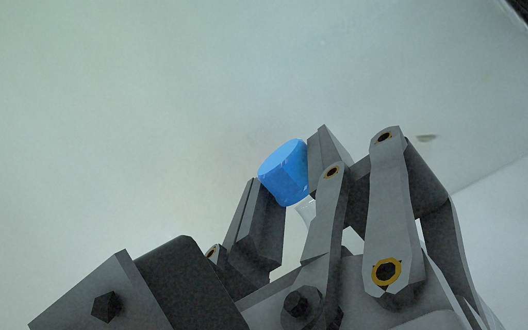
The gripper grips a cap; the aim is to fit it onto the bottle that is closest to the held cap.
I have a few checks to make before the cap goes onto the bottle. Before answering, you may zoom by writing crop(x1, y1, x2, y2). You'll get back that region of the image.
crop(250, 140, 350, 240)
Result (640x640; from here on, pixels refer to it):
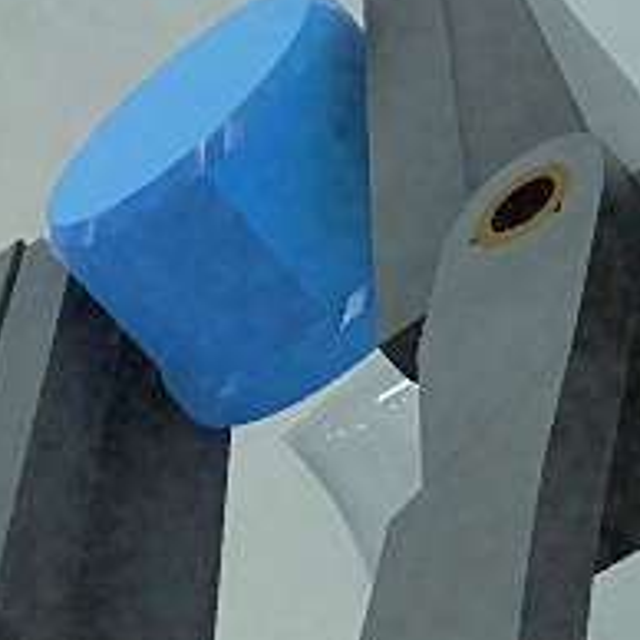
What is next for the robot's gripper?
Swing the cap's tail end 3° to the right and 9° further from the camera, pivoting on its bottom. Shift the cap 1.1 mm to the right and 4.8 mm further from the camera. Then slide it straight on.
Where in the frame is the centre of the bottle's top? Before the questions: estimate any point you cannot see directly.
[397, 344]
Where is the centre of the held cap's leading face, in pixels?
[333, 284]
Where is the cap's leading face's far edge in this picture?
[293, 234]
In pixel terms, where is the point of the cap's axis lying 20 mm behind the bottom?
[180, 112]
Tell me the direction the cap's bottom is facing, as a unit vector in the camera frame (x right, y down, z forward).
[0.66, 0.72, 0.24]
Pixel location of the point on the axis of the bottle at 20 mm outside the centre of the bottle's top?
[257, 164]
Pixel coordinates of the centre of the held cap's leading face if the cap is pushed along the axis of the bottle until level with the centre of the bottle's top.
[395, 364]
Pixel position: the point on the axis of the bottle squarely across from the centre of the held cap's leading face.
[337, 267]
